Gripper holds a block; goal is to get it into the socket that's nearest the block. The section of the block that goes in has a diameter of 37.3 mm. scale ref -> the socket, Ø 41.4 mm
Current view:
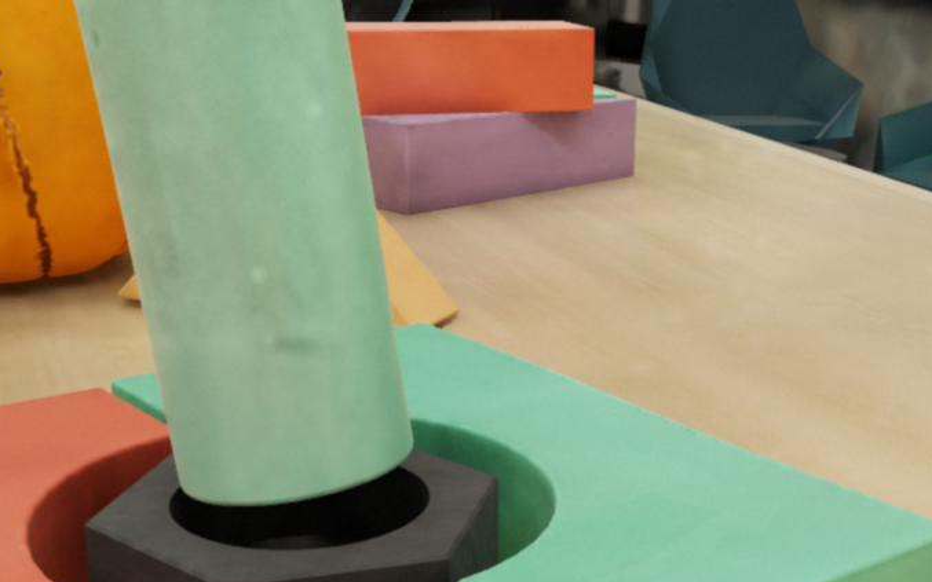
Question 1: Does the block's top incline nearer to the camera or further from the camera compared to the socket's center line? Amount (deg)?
4° further
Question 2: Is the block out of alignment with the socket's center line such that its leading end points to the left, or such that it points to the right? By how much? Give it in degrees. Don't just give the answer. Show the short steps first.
Leading end at (299, 467)
50 mm back along its center line: (239, 157)
If it were straight, that would be at (286, 156)
The difference has a component of 47.6 px to the left
At about 6.85 px/mm, that's 47.6 / 6.85 = 6.9 mm
Its top leans asin(6.9 / 50) = 8° that way, so its leading end points to the right
So: 8° right
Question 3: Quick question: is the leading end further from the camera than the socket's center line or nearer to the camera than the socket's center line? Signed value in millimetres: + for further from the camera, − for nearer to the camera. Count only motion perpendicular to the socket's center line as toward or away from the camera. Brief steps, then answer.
Leading end at (299, 467), socket at (301, 497)
Gap along the axis ≈ 5.6 mm
Pushed straight in, it lands at (300, 499)
Its miss has a component of 1.4 px nearer to the camera
Scale that way ≈ 2.33 px/mm
Offset = 1.4 / 2.33 = 0.6 mm
So: -0.6
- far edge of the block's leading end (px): (299, 434)
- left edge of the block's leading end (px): (181, 487)
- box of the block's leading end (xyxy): [181, 430, 414, 509]
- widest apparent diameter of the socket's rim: 261 px
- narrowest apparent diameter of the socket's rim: 96 px
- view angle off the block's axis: 73°
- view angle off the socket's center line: 68°
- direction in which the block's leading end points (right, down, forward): [0.11, 0.94, 0.31]
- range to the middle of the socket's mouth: 25.2 cm
